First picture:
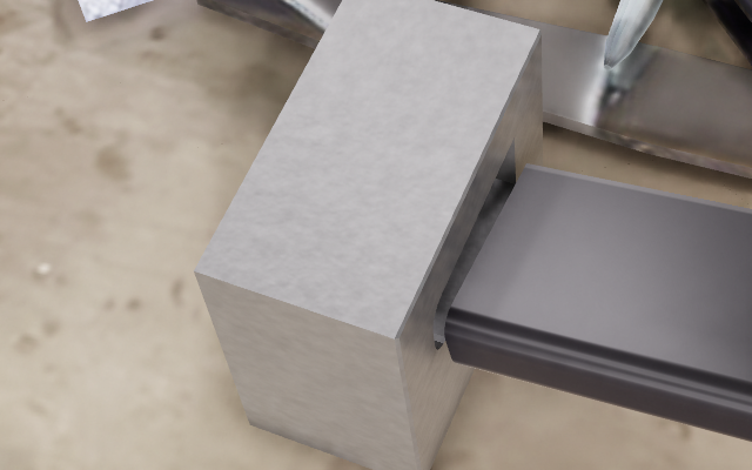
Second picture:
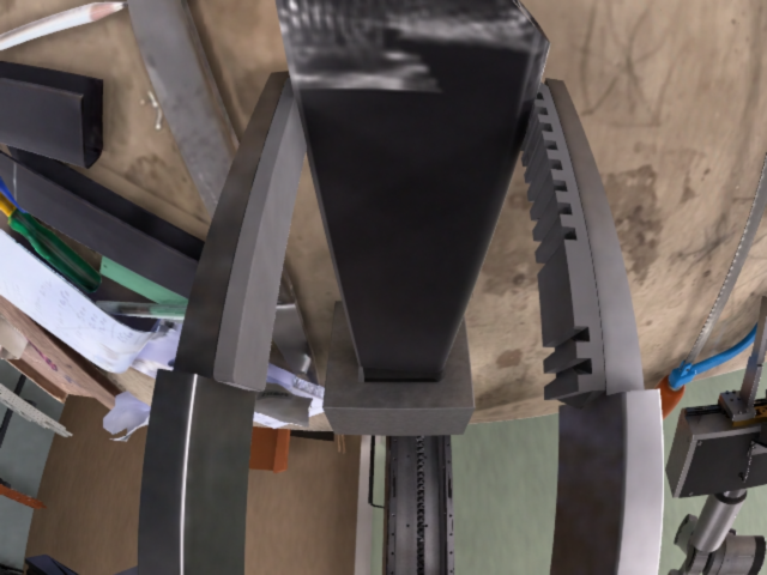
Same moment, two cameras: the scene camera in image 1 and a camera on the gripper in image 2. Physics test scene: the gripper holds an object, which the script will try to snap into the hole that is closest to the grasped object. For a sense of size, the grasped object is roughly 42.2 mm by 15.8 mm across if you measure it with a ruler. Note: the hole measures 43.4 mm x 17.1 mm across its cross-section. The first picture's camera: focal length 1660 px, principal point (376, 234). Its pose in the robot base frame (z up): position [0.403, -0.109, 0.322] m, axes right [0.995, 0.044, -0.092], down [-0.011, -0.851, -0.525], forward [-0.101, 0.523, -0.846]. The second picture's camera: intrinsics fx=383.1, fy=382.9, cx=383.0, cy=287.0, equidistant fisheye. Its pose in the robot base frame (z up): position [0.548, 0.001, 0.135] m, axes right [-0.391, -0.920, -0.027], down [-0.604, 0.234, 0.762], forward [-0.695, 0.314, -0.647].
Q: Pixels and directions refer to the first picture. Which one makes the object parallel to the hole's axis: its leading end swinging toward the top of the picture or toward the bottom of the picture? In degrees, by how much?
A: 4 degrees up
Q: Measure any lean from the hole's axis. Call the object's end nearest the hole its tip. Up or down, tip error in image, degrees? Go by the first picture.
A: Down 4°
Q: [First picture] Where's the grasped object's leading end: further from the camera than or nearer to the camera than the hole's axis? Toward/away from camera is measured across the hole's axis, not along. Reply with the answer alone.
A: further
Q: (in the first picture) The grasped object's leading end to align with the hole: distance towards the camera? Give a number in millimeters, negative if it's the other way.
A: 4.2
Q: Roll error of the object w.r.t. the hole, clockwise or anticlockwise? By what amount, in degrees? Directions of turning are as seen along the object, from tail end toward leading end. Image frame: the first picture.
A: 4 degrees clockwise
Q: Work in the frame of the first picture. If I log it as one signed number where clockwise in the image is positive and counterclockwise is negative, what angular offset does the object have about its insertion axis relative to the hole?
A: 4°
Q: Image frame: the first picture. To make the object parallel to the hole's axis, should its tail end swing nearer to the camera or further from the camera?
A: further
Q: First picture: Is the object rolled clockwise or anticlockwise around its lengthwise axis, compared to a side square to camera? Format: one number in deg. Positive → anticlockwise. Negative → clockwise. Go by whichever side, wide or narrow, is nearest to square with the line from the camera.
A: -34
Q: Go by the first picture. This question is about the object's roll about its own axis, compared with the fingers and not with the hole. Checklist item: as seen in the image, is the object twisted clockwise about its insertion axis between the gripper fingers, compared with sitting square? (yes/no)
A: Yes
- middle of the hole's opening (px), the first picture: (475, 247)
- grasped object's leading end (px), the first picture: (492, 266)
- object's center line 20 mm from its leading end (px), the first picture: (585, 288)
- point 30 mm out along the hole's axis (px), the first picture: (621, 293)
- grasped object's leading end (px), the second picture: (402, 355)
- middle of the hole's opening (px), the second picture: (402, 367)
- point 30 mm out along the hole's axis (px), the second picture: (402, 334)
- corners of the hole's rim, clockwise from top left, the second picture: (359, 352), (444, 352), (446, 382), (357, 382)
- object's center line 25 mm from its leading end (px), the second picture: (404, 336)
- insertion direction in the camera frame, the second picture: [0.04, 0.65, 0.76]
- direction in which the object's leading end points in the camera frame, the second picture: [0.02, 0.49, 0.87]
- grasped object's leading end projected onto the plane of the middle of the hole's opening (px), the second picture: (402, 358)
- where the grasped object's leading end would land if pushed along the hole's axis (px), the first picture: (476, 261)
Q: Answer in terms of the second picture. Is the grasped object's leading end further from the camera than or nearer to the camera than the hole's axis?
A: further
